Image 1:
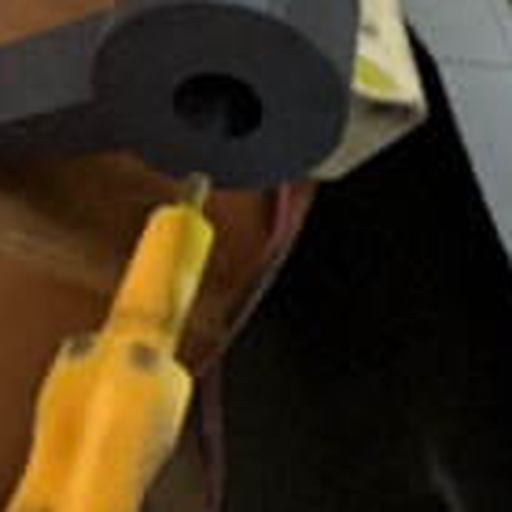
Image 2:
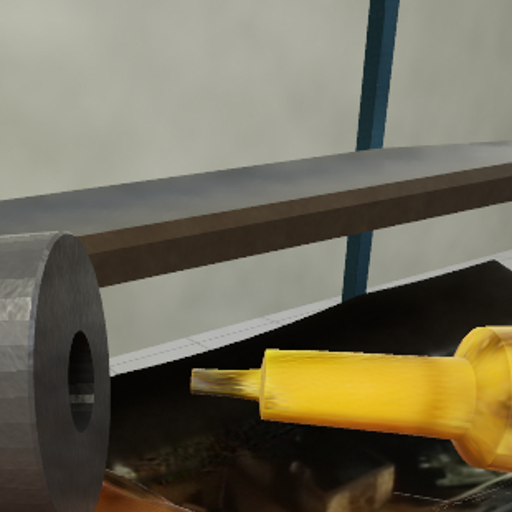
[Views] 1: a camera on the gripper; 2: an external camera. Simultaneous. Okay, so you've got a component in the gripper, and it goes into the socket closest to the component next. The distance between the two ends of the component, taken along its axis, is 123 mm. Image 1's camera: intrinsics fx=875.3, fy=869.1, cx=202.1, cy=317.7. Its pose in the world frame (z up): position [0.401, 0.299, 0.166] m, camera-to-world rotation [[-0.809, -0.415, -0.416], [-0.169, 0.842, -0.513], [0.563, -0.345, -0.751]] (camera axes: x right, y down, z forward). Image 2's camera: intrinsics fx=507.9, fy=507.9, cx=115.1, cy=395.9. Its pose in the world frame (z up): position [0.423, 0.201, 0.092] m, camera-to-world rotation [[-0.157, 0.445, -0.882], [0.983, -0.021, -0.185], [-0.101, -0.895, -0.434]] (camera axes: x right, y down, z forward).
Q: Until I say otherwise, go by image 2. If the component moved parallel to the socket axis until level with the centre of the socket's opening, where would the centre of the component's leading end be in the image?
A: (82, 383)
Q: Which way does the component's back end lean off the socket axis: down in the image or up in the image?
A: Down
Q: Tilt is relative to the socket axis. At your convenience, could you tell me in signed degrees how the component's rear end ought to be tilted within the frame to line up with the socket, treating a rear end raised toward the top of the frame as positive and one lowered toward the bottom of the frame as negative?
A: +5°
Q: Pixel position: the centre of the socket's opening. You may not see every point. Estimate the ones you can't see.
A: (82, 382)
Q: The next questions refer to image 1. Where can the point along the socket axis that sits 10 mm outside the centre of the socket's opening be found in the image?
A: (208, 146)
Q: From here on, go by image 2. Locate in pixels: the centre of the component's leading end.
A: (192, 381)
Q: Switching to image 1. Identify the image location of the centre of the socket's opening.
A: (217, 107)
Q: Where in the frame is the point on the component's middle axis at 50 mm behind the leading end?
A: (109, 426)
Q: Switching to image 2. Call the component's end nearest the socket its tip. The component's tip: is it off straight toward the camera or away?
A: Away, by 3°.
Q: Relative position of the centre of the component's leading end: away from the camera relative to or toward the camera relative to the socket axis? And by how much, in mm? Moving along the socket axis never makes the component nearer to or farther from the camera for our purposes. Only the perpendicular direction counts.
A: 0 mm
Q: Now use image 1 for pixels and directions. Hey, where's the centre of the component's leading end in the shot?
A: (199, 180)
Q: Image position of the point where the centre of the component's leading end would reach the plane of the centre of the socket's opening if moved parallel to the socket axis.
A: (215, 107)
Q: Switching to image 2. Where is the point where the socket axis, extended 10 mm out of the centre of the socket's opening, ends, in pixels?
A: (141, 381)
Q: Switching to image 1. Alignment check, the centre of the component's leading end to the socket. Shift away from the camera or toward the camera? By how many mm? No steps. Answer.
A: 0 mm
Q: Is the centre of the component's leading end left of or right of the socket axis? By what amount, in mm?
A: 0 mm
